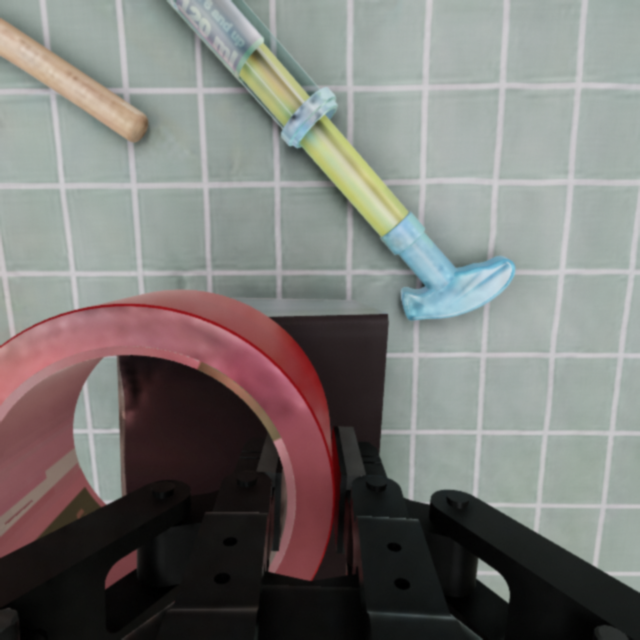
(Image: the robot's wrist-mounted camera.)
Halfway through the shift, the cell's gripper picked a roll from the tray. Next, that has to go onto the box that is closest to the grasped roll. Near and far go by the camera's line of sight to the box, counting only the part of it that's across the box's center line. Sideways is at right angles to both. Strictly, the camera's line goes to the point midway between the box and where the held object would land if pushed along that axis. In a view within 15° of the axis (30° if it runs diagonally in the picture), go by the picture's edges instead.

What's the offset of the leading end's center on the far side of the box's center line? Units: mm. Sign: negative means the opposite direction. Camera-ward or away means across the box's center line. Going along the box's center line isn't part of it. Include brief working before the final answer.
Leading end at (185, 435), box at (248, 465)
Gap along the axis ≈ 4.6 mm
Pushed straight on, it lands at (188, 429)
Its miss has a component of 7.4 px nearer to the camera
Scale that way ≈ 2.46 px/mm
Offset = 7.4 / 2.46 = 3.0 mm
So: -3.0
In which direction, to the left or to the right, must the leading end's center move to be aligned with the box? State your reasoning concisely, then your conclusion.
Leading end at (185, 435), box at (248, 465)
Gap along the axis ≈ 4.6 mm
Pushed straight on, it lands at (188, 429)
Its miss has a component of 69.3 px to the left
Scale that way ≈ 2.68 px/mm
Offset = 69.3 / 2.68 = 25.9 mm
So: Right
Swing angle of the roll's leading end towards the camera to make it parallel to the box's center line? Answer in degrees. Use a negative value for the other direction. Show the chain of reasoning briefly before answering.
If it were straight, the roll would be seen about 30° from end-on
It's seen about 27° from end-on
Its tail end leans 30 - 27 = 3° nearer to the camera, so its leading end points further from the camera
So: 3
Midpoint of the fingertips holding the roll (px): (309, 461)
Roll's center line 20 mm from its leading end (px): (168, 461)
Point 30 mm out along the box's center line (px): (232, 514)
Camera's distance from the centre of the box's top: 18.2 cm
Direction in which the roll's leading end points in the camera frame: [-0.03, -0.16, 0.99]
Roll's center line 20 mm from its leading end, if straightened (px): (165, 463)
